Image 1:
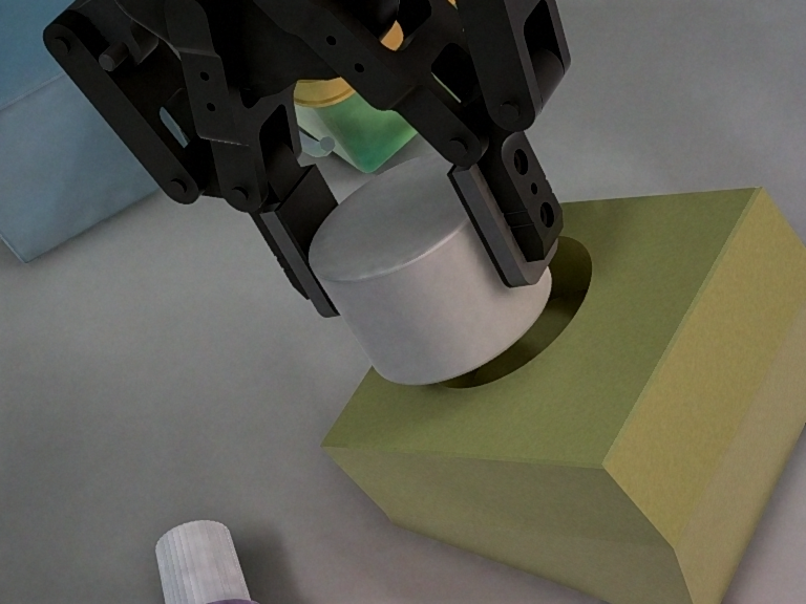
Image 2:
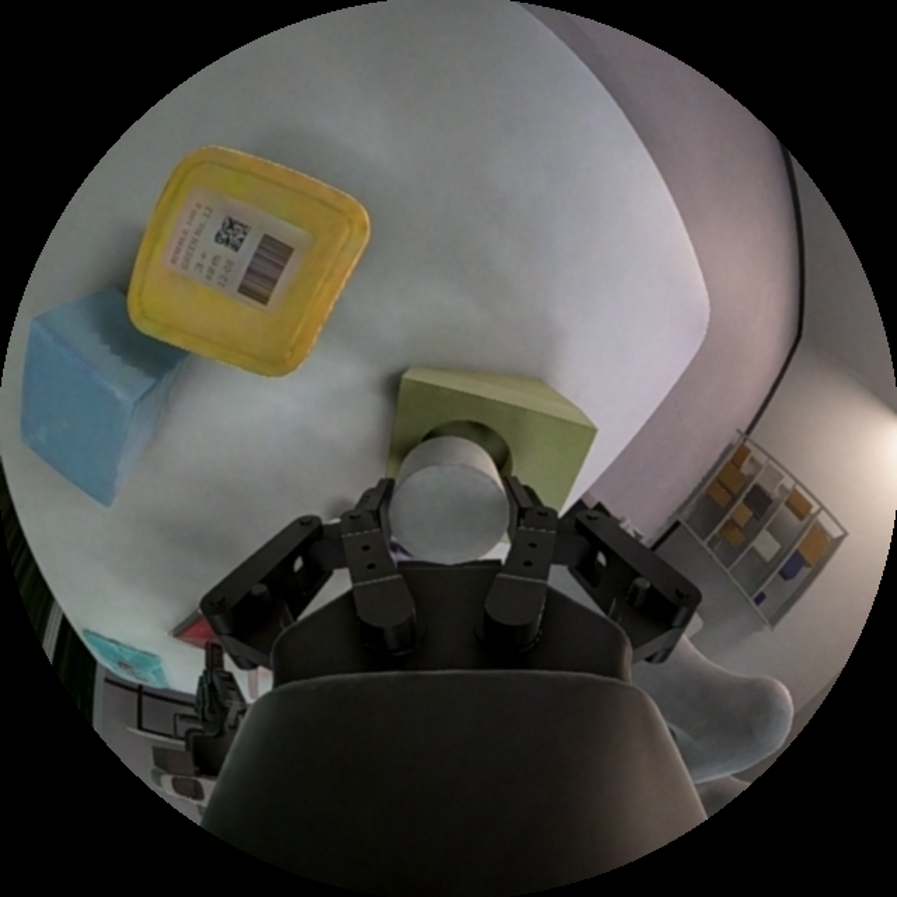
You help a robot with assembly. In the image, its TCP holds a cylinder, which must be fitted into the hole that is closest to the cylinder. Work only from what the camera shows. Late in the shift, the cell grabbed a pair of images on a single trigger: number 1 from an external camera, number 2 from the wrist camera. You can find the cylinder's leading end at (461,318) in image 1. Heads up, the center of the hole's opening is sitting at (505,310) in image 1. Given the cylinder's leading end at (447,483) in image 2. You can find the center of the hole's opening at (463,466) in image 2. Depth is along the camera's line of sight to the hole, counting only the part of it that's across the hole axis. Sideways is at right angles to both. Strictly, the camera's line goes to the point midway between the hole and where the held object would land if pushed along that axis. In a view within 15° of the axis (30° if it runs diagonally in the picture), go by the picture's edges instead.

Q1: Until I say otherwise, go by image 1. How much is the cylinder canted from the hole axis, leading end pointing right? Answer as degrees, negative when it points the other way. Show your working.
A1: Leading end at (461,318)
30 mm back along its center line: (411,232)
If it were straight, that would be at (396,243)
The difference has a component of 17.9 px right
At about 3.84 px/mm, that's 17.9 / 3.84 = 4.7 mm
Its tail end leans asin(4.7 / 30) = 9° that way, so its leading end points left
Answer: -9
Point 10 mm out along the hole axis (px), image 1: (485,285)
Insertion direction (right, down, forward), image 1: [0.58, 0.66, 0.48]
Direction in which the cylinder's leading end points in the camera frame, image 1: [0.46, 0.75, 0.48]
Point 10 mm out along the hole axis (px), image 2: (462,475)
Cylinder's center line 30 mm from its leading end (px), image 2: (448,511)
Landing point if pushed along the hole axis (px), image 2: (449,476)
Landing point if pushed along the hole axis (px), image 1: (475,334)
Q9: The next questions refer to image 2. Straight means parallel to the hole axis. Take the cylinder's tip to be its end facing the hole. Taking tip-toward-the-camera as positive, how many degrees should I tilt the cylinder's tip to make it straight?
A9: 7 degrees
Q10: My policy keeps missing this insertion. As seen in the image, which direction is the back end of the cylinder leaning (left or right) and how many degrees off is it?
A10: Right, 5 degrees
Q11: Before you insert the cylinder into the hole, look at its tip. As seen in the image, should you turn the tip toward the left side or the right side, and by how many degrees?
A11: The right side, 5 degrees
